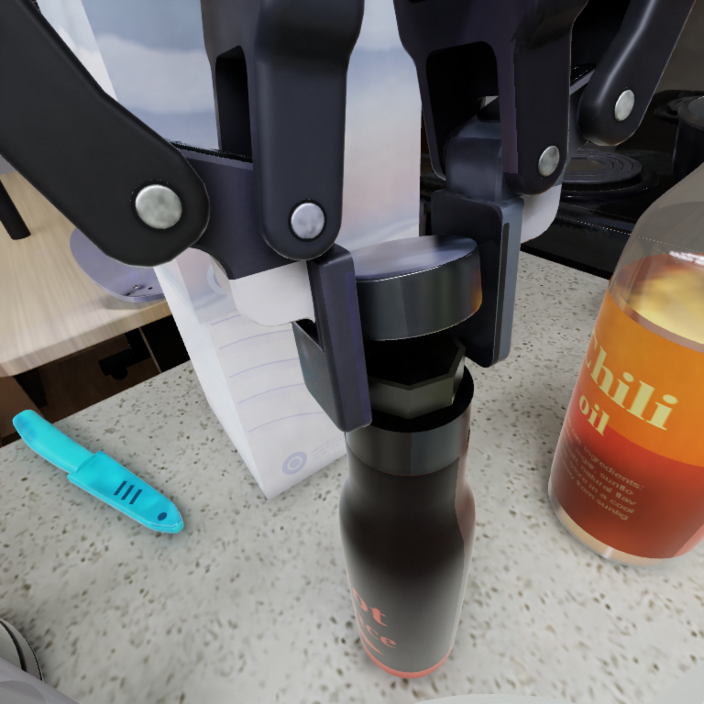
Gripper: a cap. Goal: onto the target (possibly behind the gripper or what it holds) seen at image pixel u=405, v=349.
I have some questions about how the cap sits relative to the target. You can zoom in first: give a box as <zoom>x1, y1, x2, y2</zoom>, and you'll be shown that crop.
<zoom>250, 200, 490, 440</zoom>
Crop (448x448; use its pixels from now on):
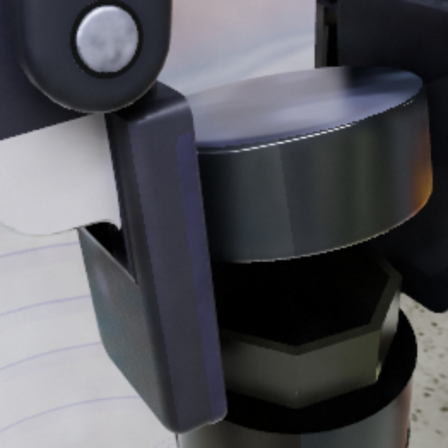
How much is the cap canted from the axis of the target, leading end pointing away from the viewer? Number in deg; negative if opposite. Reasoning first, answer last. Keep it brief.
If it were straight, the cap would be seen about 57° from end-on
It's seen about 71° from end-on
Its rear end leans 71 - 57 = 14° away from the viewer, so its leading end points toward the viewer
So: -14
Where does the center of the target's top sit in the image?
(289, 279)
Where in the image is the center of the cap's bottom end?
(286, 206)
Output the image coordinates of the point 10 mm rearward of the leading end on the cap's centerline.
(273, 121)
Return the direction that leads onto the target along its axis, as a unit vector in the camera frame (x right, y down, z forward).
[0.08, 0.78, 0.62]
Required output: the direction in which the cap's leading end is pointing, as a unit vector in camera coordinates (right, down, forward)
[0.18, 0.90, 0.40]
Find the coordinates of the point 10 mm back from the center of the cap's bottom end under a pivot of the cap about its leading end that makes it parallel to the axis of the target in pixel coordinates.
(285, 128)
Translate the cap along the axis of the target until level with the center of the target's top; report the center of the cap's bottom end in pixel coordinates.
(286, 281)
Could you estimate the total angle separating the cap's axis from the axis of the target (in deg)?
15
